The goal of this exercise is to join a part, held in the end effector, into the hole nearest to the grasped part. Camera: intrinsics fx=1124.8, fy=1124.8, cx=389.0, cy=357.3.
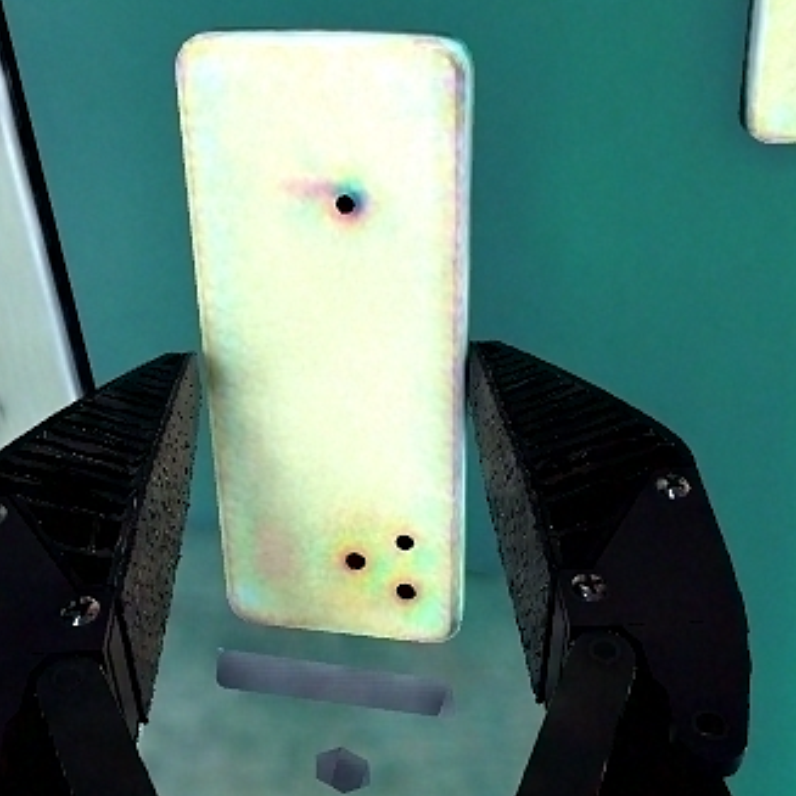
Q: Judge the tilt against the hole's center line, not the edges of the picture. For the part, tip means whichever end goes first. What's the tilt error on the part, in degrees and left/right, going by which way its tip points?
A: 14° right
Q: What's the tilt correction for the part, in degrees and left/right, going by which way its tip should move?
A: 14° left
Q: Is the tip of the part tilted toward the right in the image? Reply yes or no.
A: yes
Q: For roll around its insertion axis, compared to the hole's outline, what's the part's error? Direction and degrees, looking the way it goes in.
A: Clockwise 15°
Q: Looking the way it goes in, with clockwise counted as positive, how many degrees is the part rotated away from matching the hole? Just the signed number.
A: +15
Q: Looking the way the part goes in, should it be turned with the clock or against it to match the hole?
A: Against it
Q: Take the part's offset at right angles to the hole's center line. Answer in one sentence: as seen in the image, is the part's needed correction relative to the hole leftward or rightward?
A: Its needed correction is rightward.
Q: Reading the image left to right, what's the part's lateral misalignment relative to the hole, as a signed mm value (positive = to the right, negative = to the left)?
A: -1.7 mm
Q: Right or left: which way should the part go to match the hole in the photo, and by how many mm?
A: Right, 1.7 mm
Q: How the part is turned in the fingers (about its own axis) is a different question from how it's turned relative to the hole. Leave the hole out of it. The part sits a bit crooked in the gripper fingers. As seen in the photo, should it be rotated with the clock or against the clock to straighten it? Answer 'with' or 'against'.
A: against
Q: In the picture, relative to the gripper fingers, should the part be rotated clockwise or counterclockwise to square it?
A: It should be rotated counterclockwise.
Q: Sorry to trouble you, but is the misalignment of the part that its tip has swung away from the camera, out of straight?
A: Yes
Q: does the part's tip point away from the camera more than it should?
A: yes
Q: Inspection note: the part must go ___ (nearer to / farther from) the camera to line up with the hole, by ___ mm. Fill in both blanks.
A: Farther from, 7.5 mm
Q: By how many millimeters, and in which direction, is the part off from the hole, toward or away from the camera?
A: 7.5 mm toward the camera
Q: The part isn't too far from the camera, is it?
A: No, it isn't.
